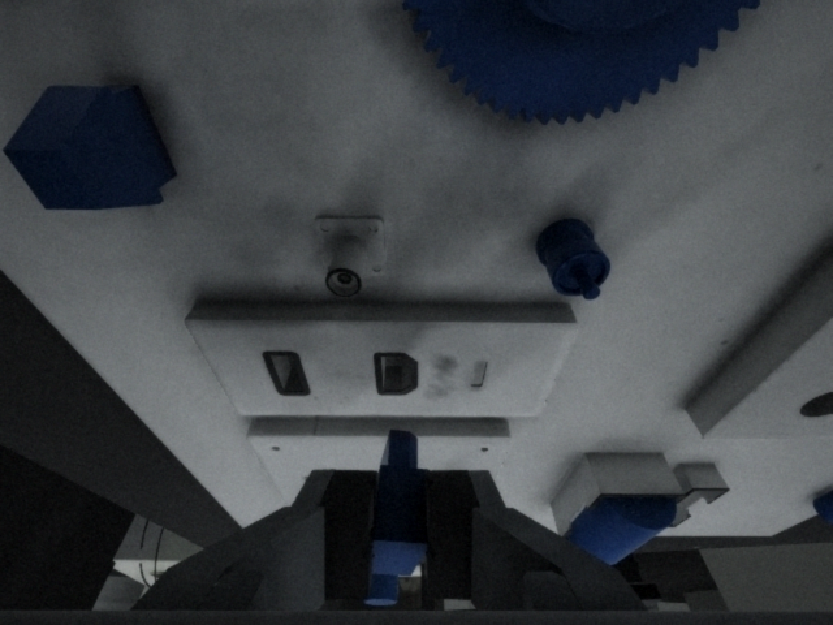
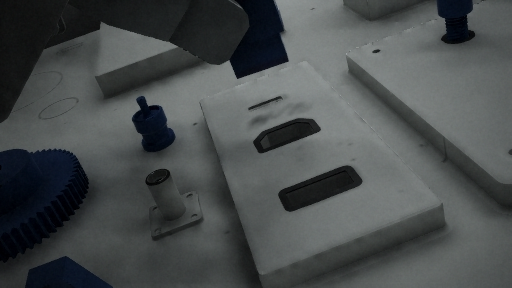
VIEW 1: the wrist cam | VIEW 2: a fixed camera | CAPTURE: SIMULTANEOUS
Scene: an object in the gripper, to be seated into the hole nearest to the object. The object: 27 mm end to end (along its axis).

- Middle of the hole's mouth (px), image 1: (396, 375)
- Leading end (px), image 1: (399, 448)
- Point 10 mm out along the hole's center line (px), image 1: (395, 400)
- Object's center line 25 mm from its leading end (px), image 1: (395, 549)
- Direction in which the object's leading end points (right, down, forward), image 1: [0.00, -0.63, 0.78]
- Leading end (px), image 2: (262, 65)
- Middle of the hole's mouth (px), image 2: (285, 133)
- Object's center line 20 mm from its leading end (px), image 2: (241, 9)
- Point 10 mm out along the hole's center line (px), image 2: (277, 109)
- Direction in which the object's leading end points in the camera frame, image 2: [0.33, 0.80, 0.50]
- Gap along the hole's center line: 26.1 mm
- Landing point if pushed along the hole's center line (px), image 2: (282, 131)
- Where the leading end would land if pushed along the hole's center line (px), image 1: (401, 374)
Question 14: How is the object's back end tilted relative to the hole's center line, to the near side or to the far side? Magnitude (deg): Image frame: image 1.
Near side, 3°
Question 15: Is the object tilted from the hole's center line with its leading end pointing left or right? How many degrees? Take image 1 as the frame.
0°
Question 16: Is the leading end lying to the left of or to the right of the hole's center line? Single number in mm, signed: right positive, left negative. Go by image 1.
+1.7
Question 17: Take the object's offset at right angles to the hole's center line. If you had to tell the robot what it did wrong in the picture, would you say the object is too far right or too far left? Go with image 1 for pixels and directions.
I'd say it's too far right.
